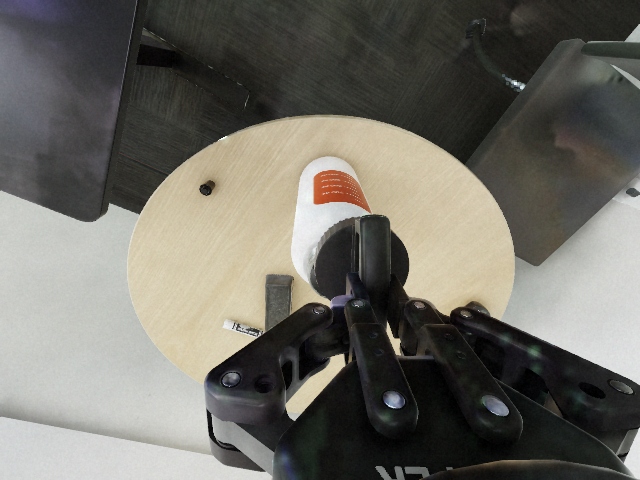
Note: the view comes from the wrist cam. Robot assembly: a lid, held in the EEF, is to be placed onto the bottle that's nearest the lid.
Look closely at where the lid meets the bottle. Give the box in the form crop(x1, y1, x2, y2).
crop(200, 110, 460, 370)
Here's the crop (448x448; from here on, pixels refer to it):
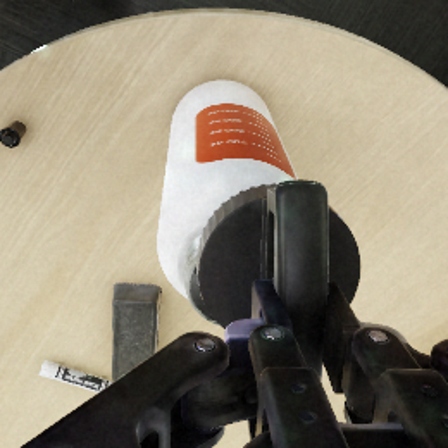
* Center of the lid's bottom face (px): [271, 256]
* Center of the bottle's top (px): [243, 287]
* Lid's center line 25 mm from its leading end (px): [281, 278]
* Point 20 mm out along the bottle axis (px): [247, 314]
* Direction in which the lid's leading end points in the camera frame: [-0.02, -0.29, 0.96]
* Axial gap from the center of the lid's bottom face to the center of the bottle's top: 9 mm
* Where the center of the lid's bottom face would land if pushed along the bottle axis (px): [269, 246]
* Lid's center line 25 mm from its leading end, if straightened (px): [279, 291]
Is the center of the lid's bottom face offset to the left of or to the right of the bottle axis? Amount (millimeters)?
16 mm right
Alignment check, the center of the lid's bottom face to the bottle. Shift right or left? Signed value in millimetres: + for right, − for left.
-16
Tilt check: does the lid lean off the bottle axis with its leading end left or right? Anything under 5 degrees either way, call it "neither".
neither
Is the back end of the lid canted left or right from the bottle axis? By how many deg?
2.9 degrees right
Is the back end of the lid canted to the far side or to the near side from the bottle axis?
Near side
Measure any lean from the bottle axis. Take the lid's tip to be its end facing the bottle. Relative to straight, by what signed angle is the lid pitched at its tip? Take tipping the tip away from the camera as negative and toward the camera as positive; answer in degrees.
-13.4°
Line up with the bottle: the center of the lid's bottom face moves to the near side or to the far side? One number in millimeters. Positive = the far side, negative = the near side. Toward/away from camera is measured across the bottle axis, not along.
22
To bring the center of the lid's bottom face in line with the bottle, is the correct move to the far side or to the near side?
Far side
